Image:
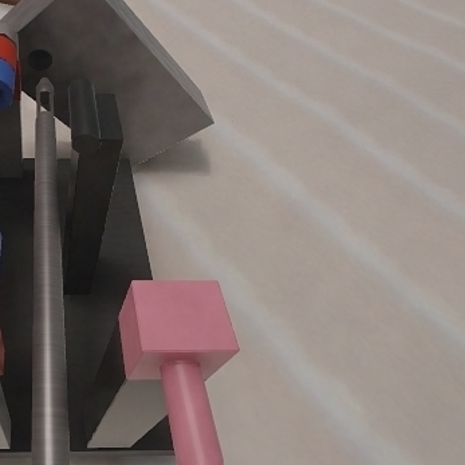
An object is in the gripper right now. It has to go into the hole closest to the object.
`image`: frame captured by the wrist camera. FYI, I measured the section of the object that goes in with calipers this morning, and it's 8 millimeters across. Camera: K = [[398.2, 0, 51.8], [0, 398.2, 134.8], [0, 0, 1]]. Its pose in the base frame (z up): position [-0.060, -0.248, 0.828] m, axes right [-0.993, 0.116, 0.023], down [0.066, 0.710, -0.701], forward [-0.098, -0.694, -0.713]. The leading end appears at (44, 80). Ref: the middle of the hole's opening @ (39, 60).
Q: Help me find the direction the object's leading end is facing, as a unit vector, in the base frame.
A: [-0.09, -0.99, -0.04]
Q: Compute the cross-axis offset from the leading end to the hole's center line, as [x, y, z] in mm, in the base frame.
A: [2.3, -0.2, -0.6]
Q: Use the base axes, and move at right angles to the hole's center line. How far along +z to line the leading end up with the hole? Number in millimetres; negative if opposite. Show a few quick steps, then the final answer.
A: Move right ≈ -2.3 mm, along [-0.99, 0.10, 0.00]
Move to the far side ≈ 0.6 mm, along [0.00, 0.00, -1.00]
z: -2.3 × 0.0 + 0.6 × -1.0 = -0.6 mm
Final answer: -0.6
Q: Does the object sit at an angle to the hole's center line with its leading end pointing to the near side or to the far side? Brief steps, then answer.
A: If it were straight, the object would be seen about 38° from end-on
It's seen about 35° from end-on
Its tail end leans 38 - 35 = 3° to the near side, so its leading end points to the far side
Final answer: Far side
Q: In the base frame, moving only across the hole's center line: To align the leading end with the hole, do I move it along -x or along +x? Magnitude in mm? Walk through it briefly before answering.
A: Move right ≈ -2.3 mm, along [-0.99, 0.10, 0.00]
Move to the far side ≈ 0.6 mm, along [0.00, 0.00, -1.00]
x: -2.3 × -0.99 + 0.6 × 0.0 = 2.3 mm
Final answer: 2.3 mm +x
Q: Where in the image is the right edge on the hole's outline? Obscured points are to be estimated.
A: (52, 60)
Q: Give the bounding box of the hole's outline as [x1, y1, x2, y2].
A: [27, 49, 52, 70]
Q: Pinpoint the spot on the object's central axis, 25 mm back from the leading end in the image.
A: (45, 116)
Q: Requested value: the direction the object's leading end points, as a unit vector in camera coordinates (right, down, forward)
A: [-0.02, -0.68, 0.73]
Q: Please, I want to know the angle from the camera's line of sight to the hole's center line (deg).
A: 35
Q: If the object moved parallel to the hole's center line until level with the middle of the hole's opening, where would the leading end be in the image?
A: (44, 59)
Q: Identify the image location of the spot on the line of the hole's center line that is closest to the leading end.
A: (39, 81)
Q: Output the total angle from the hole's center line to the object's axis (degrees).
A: 2
